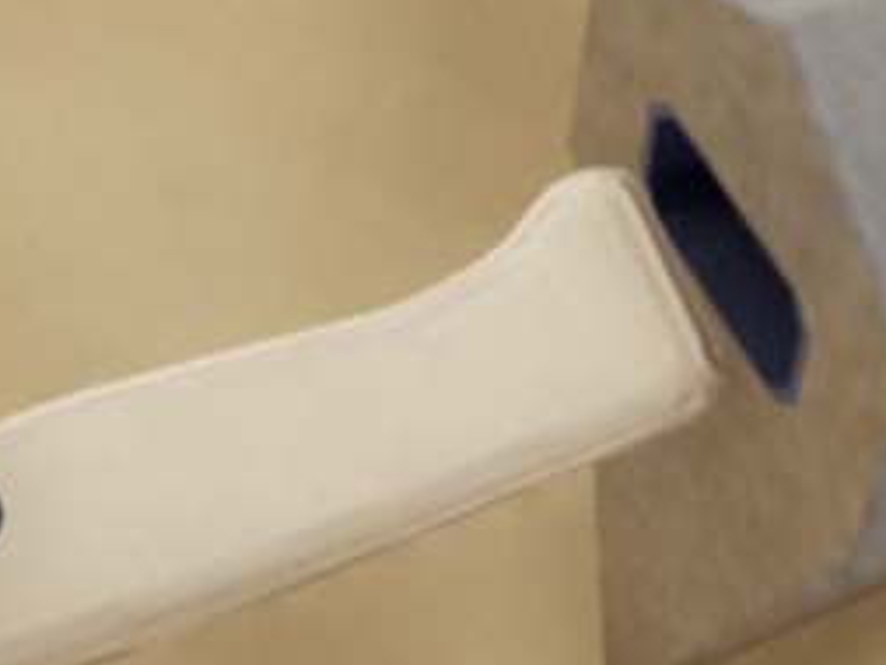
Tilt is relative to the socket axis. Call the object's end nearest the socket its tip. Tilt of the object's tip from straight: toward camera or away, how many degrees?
Toward, 4°
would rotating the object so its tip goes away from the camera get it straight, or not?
yes
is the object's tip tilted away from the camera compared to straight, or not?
no
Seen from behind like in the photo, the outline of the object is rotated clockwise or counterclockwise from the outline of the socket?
clockwise
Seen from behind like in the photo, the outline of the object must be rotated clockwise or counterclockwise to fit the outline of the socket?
counterclockwise
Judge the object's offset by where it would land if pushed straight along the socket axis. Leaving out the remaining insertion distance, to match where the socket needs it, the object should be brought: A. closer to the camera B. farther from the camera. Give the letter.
B
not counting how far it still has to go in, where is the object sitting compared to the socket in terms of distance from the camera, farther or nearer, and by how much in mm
nearer, 1.7 mm
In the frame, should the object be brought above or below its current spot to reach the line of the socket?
Above
